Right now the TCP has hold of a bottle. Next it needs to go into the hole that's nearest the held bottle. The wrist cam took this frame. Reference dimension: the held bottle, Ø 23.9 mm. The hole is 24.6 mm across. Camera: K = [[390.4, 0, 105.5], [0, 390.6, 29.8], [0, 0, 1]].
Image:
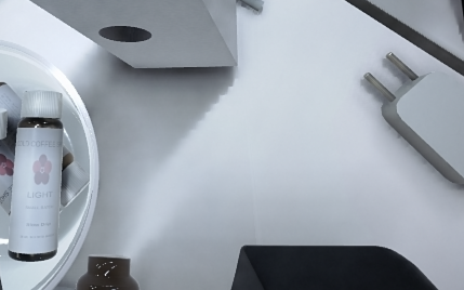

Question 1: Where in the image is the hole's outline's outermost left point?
(98, 32)
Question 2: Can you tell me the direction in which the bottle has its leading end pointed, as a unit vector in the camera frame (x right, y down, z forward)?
[0.06, -0.92, 0.39]
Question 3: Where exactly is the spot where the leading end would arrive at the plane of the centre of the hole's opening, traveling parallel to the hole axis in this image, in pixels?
(124, 30)
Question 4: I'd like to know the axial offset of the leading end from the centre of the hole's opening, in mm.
89.9
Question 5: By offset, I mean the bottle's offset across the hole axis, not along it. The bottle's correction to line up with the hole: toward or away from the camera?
Away
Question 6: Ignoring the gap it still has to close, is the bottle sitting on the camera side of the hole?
Yes
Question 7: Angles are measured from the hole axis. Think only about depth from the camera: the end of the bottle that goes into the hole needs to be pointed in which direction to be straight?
Toward the camera
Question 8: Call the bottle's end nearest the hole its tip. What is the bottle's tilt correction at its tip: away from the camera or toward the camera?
The tip needs 5° toward the camera.
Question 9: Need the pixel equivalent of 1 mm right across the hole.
2.2
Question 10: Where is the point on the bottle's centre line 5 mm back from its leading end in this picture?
(108, 272)
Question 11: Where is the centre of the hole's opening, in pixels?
(125, 34)
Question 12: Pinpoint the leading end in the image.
(109, 257)
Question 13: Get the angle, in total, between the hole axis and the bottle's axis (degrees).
6
